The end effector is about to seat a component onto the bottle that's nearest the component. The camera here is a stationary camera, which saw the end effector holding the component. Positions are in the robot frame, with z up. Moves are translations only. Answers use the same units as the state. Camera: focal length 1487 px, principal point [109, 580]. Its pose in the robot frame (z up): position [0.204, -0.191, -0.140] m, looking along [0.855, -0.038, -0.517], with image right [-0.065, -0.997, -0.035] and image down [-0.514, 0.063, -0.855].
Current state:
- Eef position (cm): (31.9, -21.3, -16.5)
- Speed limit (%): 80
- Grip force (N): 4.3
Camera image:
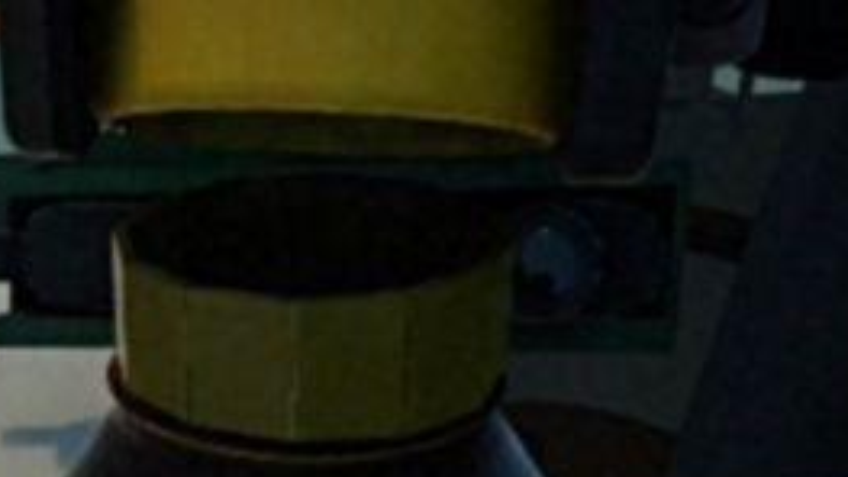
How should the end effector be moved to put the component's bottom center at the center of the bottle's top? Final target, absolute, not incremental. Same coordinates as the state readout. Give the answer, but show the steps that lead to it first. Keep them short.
Now at (31.9, -21.3, -16.5)
Move by (0.1, 0.1, -0.8)
x: 31.9 + 0.1 = 32.0
y: -21.3 + 0.1 = -21.2
z: -16.5 - 0.8 = -17.3
Answer: (32.0, -21.2, -17.3)

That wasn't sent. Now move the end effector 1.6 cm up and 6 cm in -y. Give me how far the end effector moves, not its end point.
(0.0, -6.0, 1.6)
